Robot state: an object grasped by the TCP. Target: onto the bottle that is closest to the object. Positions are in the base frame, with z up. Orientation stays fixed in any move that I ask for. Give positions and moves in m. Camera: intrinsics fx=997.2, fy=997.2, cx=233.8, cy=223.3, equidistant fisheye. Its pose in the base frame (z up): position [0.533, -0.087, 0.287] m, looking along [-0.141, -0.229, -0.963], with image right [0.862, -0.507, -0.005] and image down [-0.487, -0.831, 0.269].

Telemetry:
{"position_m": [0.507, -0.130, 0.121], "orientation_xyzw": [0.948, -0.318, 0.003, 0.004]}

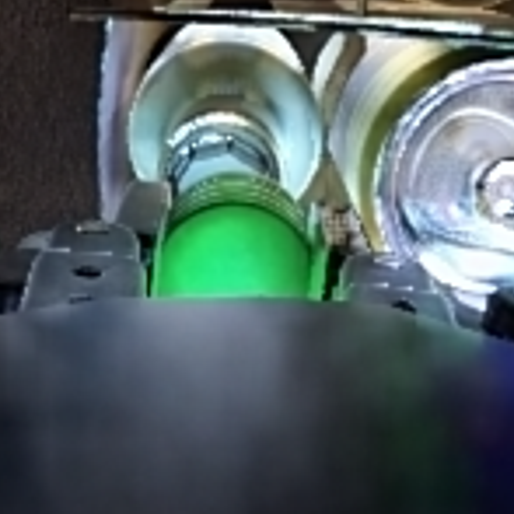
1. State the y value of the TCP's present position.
-0.130
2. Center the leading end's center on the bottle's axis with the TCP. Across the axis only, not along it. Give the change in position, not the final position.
[0.000, 0.006, 0.000]
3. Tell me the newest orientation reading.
[0.948, -0.318, 0.003, 0.004]
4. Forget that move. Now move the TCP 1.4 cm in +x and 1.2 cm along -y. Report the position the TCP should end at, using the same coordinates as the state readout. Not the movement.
[0.521, -0.142, 0.121]
